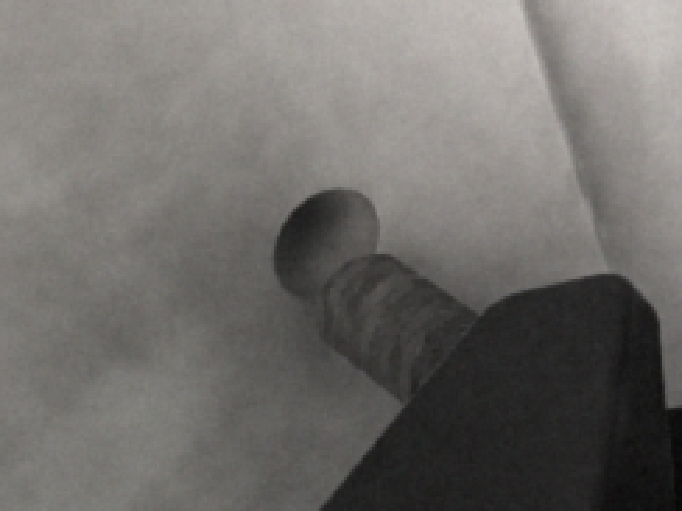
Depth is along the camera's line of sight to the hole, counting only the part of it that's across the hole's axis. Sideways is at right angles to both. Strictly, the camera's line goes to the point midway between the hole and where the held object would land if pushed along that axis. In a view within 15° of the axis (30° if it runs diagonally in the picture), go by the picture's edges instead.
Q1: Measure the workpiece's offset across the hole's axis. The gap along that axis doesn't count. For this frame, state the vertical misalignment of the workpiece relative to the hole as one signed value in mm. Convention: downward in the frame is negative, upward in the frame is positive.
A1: -2 mm
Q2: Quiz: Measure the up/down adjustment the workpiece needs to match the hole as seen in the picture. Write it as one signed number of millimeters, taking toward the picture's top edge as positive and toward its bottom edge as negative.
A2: +2 mm
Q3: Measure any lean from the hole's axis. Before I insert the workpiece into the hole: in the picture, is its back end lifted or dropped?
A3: Lifted
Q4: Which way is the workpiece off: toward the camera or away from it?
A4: Away from the camera, 3 mm.
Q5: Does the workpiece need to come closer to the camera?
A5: Yes.
